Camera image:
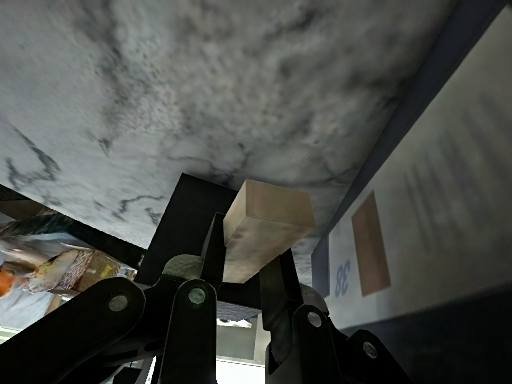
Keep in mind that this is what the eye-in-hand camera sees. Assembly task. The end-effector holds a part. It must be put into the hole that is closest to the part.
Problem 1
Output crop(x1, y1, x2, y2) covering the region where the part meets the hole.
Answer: crop(170, 170, 310, 310)
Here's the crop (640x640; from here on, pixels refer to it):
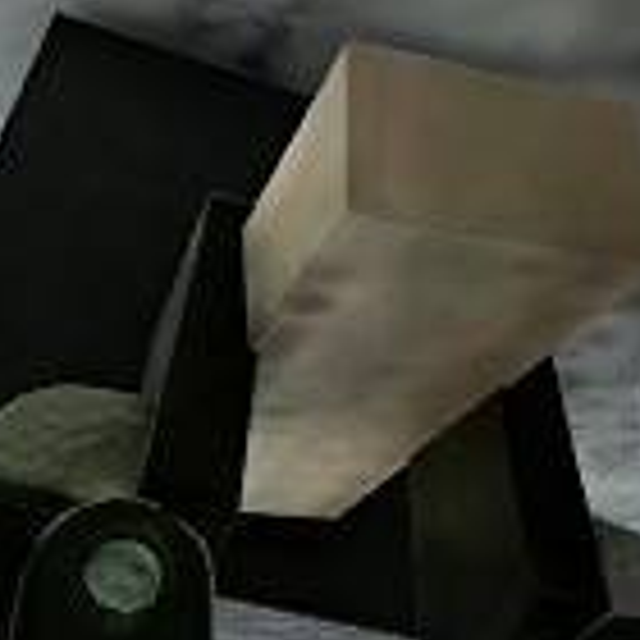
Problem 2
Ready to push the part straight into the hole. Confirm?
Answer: No. Roll the part 9° clockwise, as seen from its tail end. Then slide it straight in.
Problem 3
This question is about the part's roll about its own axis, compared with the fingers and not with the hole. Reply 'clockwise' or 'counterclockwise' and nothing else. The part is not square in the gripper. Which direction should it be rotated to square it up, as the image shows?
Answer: clockwise
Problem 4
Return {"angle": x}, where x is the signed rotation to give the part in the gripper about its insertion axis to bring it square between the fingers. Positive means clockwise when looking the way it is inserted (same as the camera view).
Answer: {"angle": 8}
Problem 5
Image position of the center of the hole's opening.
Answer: (234, 468)
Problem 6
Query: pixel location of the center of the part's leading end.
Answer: (244, 453)
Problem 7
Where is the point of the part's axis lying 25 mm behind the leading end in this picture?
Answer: (302, 386)
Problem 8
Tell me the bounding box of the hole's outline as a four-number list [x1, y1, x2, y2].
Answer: [110, 378, 343, 561]
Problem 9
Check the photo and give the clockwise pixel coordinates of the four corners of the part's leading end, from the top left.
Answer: (152, 387), (337, 407), (336, 520), (139, 506)
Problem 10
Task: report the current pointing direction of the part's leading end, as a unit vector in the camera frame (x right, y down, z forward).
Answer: [-0.37, 0.56, 0.74]
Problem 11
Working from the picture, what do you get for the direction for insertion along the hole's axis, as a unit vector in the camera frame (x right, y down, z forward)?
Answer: [-0.37, 0.55, 0.75]
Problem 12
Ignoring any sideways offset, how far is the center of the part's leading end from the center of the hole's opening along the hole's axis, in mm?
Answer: 5.0 mm
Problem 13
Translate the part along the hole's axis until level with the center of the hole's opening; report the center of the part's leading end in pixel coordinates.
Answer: (234, 464)
